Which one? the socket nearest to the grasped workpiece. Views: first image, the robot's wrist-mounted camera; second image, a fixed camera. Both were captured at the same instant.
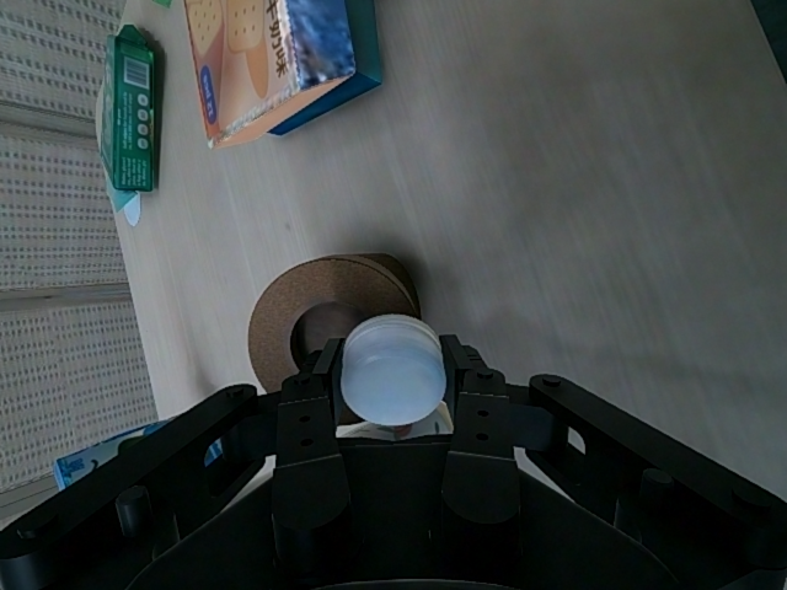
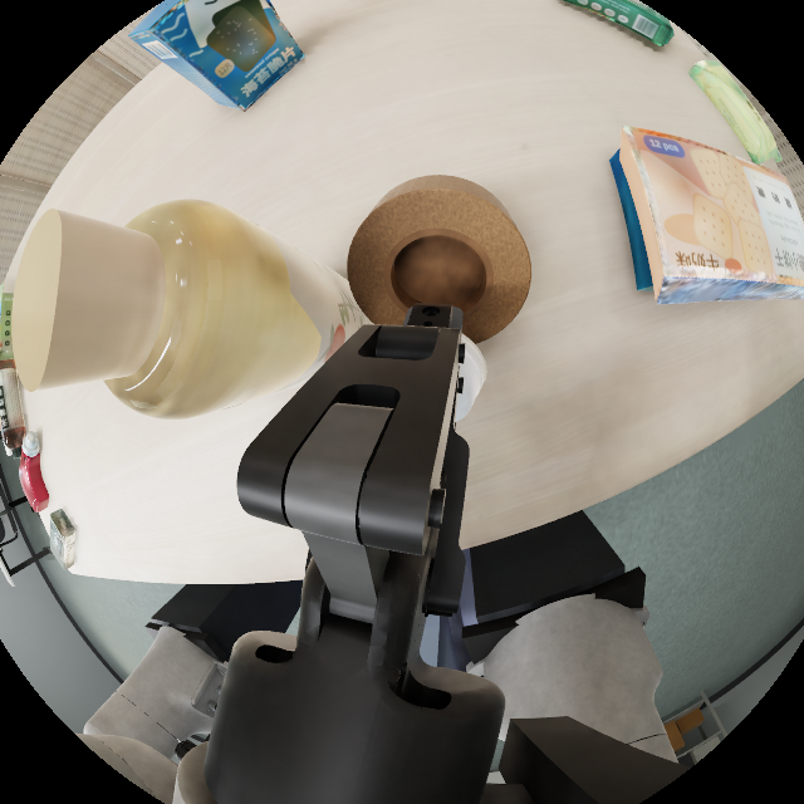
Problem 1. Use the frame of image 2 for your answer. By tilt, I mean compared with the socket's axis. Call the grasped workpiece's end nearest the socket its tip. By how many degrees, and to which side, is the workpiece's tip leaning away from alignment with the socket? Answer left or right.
19 degrees, right
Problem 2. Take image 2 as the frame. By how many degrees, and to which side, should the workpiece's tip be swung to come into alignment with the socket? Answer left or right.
19 degrees, left
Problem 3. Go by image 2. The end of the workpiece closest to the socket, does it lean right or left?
It leans right.
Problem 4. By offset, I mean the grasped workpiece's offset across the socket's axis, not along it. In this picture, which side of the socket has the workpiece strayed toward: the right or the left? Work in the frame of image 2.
It has strayed toward the right.
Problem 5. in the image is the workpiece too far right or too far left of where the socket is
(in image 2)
too far right
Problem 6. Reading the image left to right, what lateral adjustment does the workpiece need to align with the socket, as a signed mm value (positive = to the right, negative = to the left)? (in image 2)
-4 mm
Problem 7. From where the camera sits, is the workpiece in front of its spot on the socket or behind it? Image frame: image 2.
behind
